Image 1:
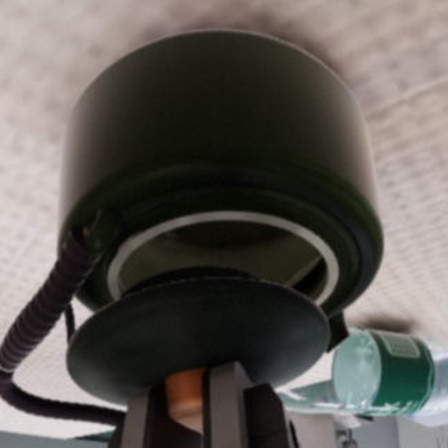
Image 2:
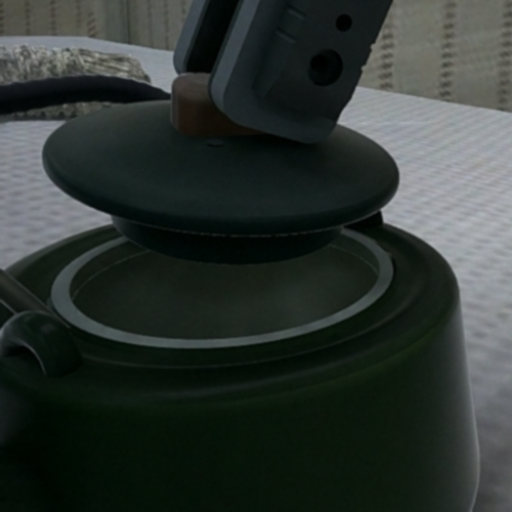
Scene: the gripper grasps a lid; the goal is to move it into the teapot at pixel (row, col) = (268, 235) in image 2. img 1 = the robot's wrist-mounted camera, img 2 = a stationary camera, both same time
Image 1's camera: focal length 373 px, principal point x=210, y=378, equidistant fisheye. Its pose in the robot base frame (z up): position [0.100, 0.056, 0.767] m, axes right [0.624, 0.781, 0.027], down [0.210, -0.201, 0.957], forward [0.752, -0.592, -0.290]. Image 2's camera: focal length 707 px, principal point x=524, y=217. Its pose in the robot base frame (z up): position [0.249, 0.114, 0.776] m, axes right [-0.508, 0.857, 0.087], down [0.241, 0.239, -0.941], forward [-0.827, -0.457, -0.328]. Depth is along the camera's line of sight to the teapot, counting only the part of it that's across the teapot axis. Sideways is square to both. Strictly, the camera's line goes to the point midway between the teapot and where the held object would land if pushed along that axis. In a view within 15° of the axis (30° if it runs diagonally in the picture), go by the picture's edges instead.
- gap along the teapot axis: 8.4 mm
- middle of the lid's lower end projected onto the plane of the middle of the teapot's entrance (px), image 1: x=193, y=290

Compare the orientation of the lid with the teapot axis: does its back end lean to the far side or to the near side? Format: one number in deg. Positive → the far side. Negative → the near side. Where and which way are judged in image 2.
-6

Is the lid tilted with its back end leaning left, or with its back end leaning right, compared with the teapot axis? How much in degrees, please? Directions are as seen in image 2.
5 degrees right

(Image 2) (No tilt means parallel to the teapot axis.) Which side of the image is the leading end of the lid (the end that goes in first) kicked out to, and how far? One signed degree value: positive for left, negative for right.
5°
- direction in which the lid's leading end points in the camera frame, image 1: [-0.13, -0.92, 0.37]
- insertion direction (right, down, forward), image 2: [-0.09, 0.94, 0.33]
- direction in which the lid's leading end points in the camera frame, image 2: [-0.21, 0.90, 0.38]
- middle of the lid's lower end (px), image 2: x=234, y=213
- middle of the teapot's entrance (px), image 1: x=223, y=289
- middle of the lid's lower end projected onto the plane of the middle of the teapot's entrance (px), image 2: x=236, y=253
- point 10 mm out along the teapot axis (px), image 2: x=233, y=219
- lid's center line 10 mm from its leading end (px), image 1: x=198, y=355

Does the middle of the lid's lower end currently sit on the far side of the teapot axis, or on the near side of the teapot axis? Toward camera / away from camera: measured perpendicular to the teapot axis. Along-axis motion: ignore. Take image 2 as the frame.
far side

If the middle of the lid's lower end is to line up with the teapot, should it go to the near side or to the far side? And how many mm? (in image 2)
7.7 mm to the near side
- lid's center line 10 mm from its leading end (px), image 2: x=236, y=166
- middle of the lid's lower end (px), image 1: x=194, y=319

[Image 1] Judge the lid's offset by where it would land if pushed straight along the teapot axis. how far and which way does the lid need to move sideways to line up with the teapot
7.7 mm right

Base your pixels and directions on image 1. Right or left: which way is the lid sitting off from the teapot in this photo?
left
